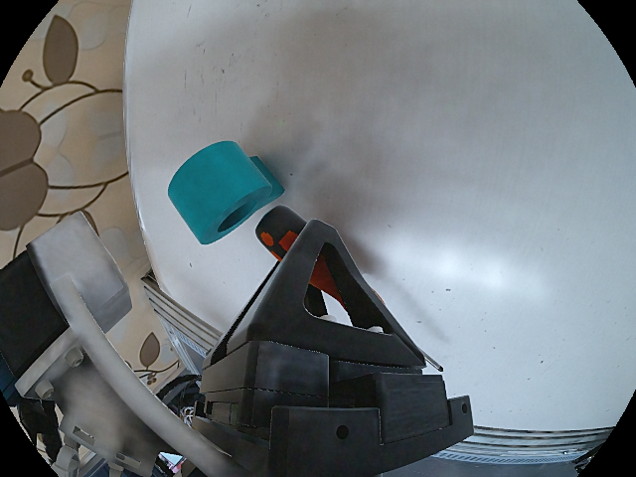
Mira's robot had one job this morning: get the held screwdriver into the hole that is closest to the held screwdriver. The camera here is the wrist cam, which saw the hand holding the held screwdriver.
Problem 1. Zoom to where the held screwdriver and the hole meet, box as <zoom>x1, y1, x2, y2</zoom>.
<zoom>180, 140, 340, 300</zoom>
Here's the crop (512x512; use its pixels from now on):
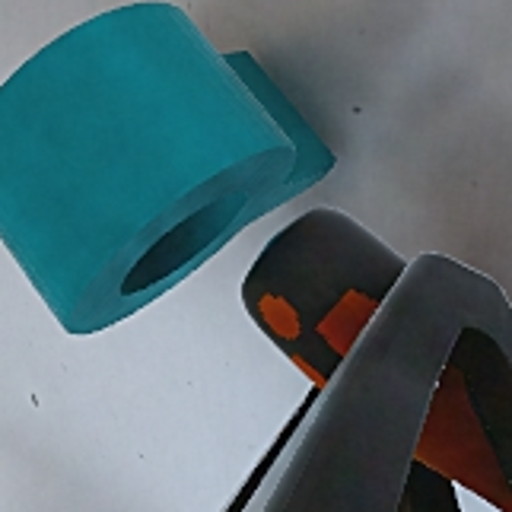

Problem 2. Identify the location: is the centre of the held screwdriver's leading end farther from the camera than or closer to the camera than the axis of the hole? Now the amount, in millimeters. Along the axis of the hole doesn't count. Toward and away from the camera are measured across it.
Hard to tell from this view: probably between 1.0 mm farther and 11.0 mm farther. I'd look again from closer, or from another side.

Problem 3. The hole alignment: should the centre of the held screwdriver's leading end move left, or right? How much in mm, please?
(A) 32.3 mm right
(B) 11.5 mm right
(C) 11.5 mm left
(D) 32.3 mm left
C

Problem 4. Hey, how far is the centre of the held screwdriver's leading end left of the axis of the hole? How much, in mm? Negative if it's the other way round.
-11.5

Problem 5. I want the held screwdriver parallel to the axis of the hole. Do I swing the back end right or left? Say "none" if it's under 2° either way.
left
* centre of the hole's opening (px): (184, 243)
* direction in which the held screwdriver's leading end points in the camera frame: [-0.74, -0.67, -0.06]
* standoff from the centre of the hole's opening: 8.5 mm
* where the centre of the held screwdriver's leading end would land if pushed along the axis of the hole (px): (241, 201)
